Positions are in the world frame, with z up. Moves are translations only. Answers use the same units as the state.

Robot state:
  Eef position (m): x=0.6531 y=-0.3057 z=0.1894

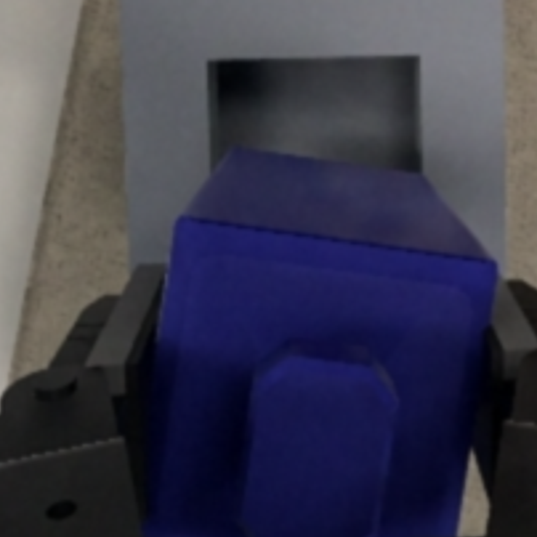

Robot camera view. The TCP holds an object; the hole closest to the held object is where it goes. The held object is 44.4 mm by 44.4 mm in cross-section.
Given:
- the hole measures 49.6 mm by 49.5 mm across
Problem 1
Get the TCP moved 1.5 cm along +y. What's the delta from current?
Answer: x=0.0000 y=0.0150 z=0.0000
